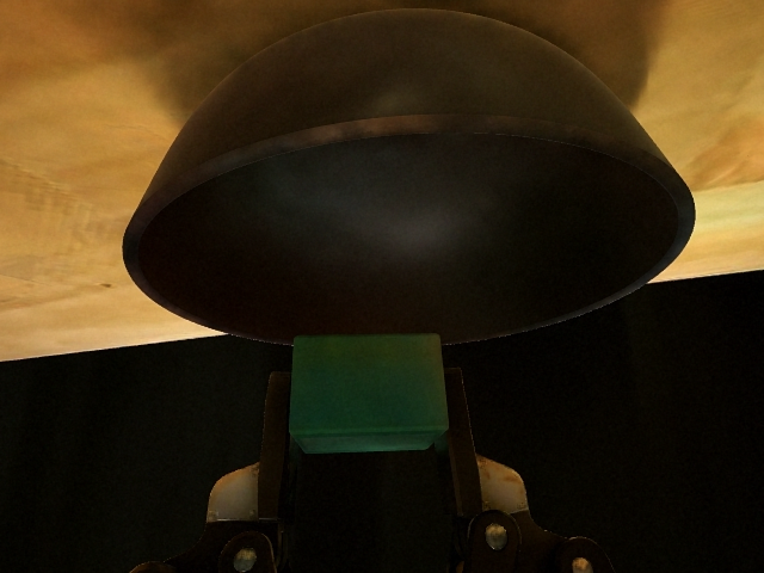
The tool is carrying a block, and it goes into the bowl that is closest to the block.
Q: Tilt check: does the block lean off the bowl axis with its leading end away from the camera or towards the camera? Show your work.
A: If it were straight, the block would be seen about 78° from end-on
It's seen about 71° from end-on
Its rear end leans 78 - 71 = 7° towards the camera, so its leading end points away from the camera
=> away
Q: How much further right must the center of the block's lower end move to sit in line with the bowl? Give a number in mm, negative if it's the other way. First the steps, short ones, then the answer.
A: Leading end at [365, 354], bowl at [404, 293]
Gap along the axis ≈ 22.3 mm
Pushed straight in, it lands at [363, 286]
Its miss has a component of 40.3 px left
Scale that way ≈ 3.0 px/mm
Offset = 40.3 / 3.0 = 13.4 mm
=> 13.4
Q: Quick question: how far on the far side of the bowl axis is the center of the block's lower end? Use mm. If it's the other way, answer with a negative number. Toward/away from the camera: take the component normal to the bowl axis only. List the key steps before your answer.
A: Leading end at [365, 354], bowl at [404, 293]
Gap along the axis ≈ 22.3 mm
Pushed straight in, it lands at [363, 286]
Its miss has a component of 8.9 px towards the camera
Scale that way ≈ 1.02 px/mm
Offset = 8.9 / 1.02 = 8.7 mm
=> -8.7
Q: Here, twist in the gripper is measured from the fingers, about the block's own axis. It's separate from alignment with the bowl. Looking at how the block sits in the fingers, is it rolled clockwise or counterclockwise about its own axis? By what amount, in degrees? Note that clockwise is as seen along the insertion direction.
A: 1° clockwise
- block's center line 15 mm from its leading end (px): [367, 404]
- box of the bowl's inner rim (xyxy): [138, 134, 680, 347]
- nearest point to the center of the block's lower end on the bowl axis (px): [408, 358]
